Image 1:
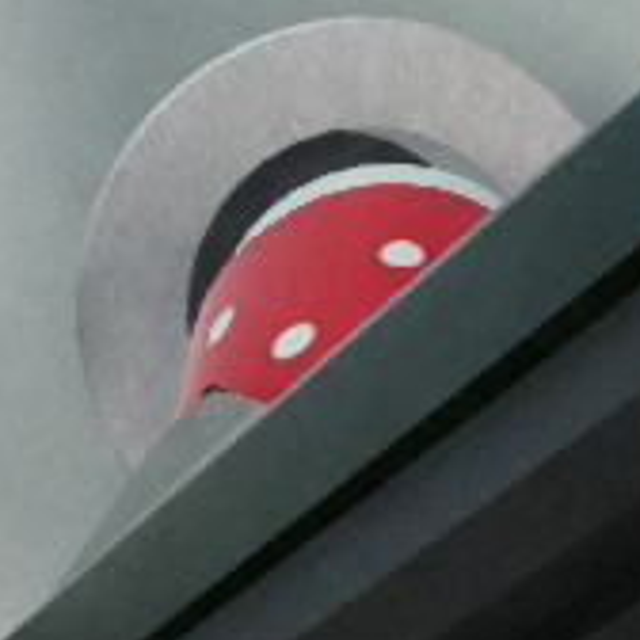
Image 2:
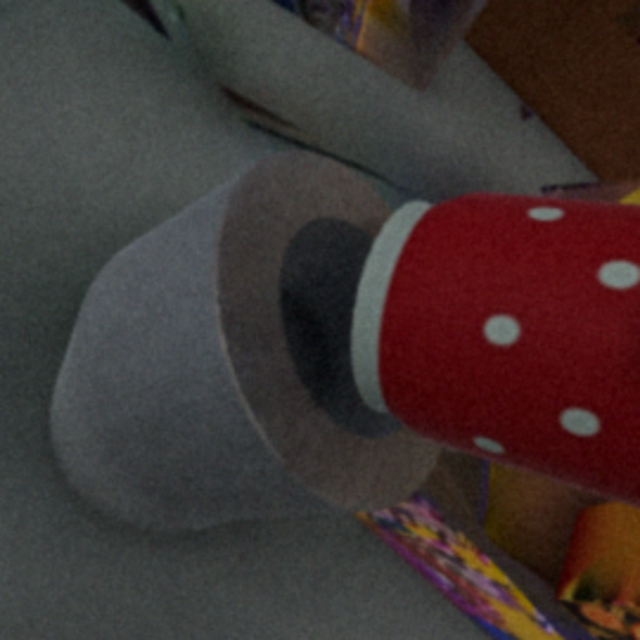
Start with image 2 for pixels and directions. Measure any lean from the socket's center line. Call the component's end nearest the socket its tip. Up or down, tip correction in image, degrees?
Down 26°
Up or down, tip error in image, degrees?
Up 26°
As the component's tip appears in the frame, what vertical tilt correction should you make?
Tip tilted down
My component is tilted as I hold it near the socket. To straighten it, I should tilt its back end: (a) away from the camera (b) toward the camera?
b
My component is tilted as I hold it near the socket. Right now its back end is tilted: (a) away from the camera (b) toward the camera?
a
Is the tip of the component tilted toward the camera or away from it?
toward
